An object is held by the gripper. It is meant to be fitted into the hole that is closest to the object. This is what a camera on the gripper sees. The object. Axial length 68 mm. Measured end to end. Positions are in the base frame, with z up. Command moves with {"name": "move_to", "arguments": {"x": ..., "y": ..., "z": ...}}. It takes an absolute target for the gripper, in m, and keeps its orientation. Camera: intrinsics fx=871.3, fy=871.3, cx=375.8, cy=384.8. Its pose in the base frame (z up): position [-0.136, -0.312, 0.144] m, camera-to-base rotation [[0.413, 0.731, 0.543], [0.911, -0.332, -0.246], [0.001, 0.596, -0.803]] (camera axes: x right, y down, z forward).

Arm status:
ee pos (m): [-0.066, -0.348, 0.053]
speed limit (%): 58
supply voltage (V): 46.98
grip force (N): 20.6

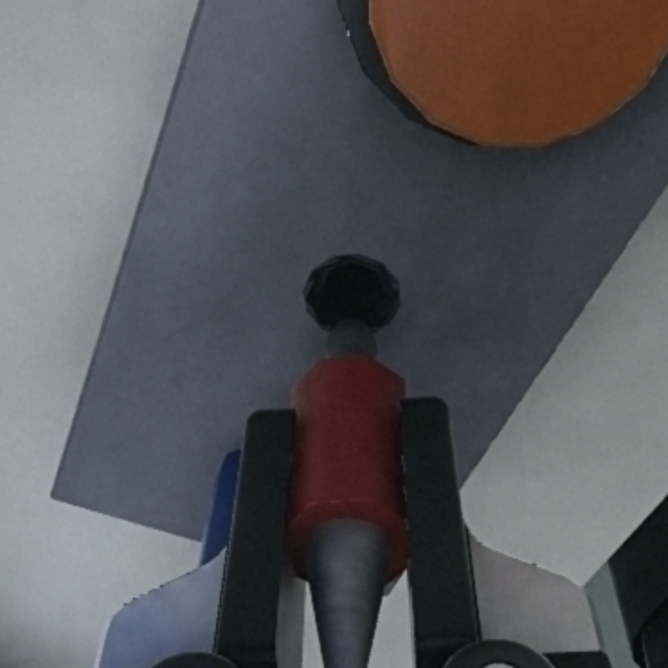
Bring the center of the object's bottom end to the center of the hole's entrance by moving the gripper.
{"name": "move_to", "arguments": {"x": -0.071, "y": -0.346, "z": 0.052}}

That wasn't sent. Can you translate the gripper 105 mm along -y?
{"name": "move_to", "arguments": {"x": -0.066, "y": -0.453, "z": 0.053}}
